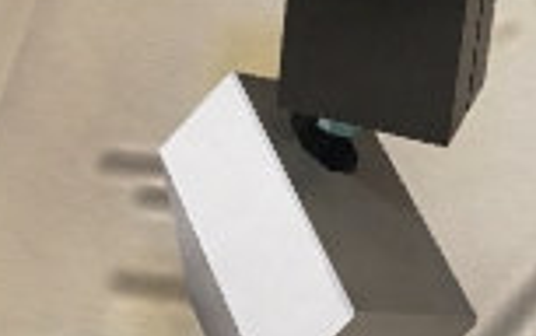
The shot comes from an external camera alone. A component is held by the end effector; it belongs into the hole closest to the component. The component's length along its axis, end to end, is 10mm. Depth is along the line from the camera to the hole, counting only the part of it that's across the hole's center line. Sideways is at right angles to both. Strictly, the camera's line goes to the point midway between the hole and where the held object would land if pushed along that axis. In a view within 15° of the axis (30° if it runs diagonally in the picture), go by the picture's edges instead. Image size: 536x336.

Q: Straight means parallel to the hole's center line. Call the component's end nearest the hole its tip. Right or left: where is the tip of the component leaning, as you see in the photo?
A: right

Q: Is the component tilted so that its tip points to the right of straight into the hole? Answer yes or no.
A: yes

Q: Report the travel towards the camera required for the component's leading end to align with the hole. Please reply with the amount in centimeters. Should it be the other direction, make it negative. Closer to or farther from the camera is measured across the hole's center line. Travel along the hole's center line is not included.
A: -0.03

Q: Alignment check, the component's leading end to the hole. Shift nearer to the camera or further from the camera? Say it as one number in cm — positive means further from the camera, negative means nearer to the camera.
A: 0.03

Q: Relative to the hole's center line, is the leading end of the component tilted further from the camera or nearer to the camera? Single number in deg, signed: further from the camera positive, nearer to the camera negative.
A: -1

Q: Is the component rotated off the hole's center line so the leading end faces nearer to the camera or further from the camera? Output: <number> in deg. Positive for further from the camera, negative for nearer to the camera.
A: -1

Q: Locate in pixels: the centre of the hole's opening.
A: (324, 139)

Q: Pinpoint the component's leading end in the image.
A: (338, 129)

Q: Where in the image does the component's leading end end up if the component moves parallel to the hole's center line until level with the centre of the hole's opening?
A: (325, 142)

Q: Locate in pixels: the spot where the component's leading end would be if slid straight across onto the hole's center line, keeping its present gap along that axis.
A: (337, 126)
